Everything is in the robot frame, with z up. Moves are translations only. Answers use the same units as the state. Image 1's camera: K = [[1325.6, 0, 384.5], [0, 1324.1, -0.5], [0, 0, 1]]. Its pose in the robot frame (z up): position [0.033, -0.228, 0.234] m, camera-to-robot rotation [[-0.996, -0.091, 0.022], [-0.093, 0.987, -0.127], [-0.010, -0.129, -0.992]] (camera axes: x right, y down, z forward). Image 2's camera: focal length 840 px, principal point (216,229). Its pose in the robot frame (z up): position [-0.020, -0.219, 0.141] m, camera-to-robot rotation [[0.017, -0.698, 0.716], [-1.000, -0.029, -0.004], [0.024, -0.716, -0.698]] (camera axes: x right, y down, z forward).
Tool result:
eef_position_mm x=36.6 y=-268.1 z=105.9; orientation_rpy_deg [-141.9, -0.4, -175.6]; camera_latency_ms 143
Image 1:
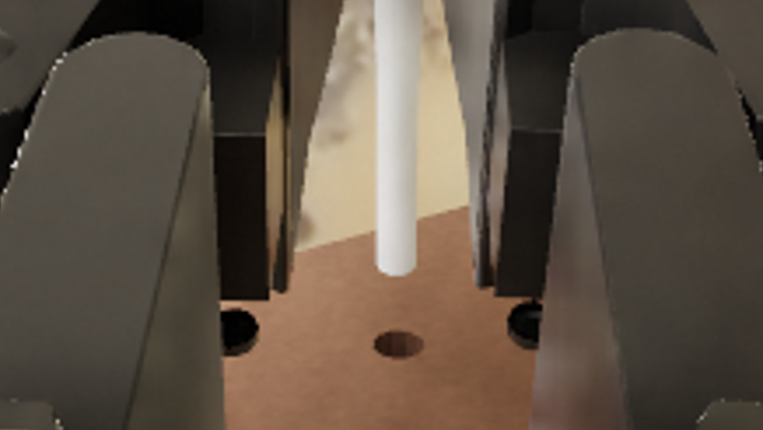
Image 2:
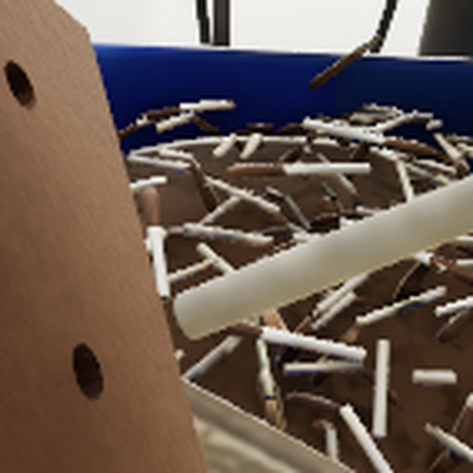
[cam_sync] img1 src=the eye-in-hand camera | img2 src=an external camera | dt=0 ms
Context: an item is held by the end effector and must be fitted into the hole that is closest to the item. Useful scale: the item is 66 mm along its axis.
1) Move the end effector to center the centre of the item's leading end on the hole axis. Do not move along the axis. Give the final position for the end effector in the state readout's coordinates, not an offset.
x=36.3 y=-269.2 z=103.8
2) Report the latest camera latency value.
143 ms
